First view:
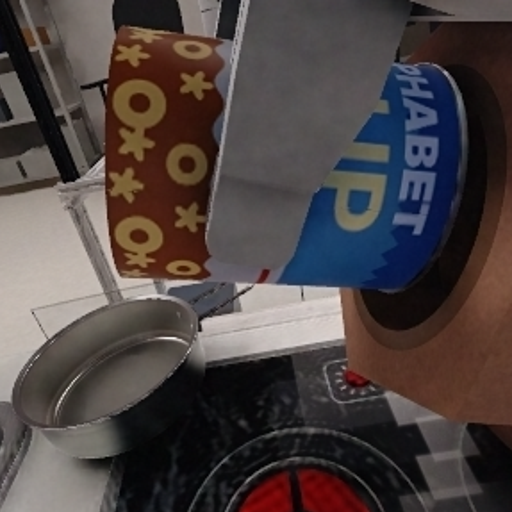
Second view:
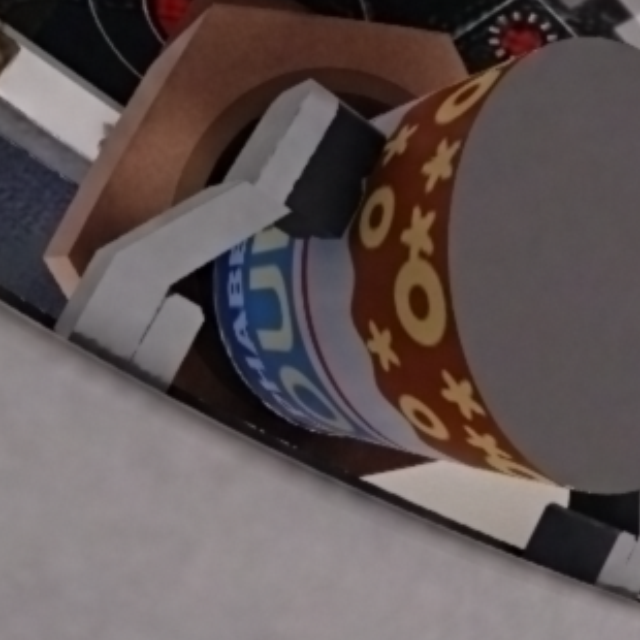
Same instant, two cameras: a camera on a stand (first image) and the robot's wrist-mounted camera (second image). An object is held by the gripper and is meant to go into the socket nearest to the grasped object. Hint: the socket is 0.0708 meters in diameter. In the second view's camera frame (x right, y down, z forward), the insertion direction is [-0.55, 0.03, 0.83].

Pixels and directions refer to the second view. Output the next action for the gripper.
Tilt the object's rear end 4° toward the bottom of the picture, pivoting on its leading end. Move the object 8.7 mm toward the top of the picture. Then guide it straight in.
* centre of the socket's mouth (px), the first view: (403, 214)
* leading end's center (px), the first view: (398, 185)
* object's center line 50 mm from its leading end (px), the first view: (235, 170)
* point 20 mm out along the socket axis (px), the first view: (341, 205)
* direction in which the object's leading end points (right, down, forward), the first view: [0.99, 0.04, 0.16]
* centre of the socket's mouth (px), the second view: (346, 247)
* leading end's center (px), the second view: (353, 287)
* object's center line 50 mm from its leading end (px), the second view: (499, 274)
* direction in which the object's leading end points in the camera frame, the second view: [-0.56, 0.10, 0.83]
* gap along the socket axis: 2.6 mm
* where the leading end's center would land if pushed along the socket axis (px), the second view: (348, 286)
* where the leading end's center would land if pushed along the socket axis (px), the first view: (406, 186)
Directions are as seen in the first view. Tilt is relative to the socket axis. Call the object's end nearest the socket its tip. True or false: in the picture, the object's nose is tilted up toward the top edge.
True
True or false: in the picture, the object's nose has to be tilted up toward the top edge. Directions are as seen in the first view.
False
